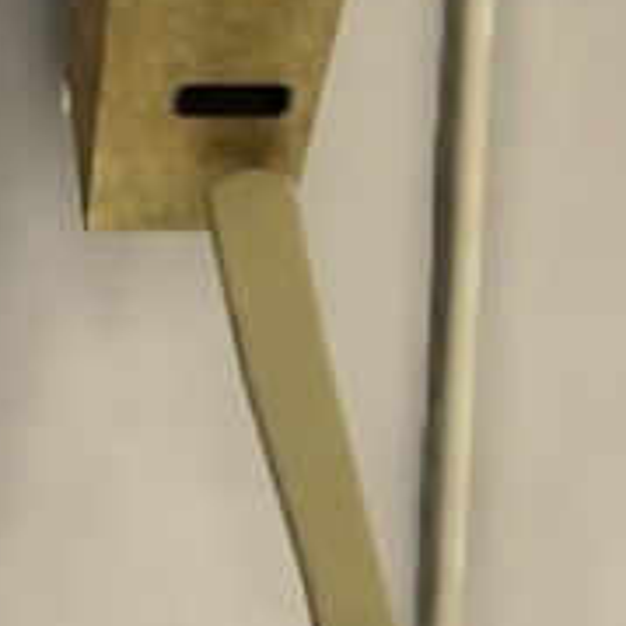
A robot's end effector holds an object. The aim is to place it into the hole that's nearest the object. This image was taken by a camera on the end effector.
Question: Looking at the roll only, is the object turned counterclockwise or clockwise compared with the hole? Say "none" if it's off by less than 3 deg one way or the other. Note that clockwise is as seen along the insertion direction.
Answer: counterclockwise
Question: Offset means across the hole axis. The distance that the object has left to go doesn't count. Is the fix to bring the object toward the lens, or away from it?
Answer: Toward the lens, 9.9 mm.
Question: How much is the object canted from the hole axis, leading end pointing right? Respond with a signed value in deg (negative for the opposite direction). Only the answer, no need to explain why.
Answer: -1
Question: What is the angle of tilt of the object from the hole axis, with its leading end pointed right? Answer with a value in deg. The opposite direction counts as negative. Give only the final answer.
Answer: -1
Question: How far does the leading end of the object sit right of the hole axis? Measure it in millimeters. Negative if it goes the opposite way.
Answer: 0.2
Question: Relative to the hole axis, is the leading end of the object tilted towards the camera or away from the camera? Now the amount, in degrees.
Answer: away, 1 deg
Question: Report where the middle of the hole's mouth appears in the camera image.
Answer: (232, 101)
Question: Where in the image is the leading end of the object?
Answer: (245, 172)
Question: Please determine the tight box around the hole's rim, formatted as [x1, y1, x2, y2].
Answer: [177, 85, 287, 116]
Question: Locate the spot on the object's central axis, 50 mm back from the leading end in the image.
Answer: (302, 502)
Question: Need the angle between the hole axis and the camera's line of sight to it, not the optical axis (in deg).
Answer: 45 deg
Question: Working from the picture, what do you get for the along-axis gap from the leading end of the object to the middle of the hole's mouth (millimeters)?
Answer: 2.1 mm
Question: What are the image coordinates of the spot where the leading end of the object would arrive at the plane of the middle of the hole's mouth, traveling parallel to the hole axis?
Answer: (243, 159)
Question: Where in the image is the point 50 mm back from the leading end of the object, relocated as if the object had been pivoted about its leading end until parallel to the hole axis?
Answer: (298, 507)
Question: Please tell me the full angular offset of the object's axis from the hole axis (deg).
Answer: 1 deg
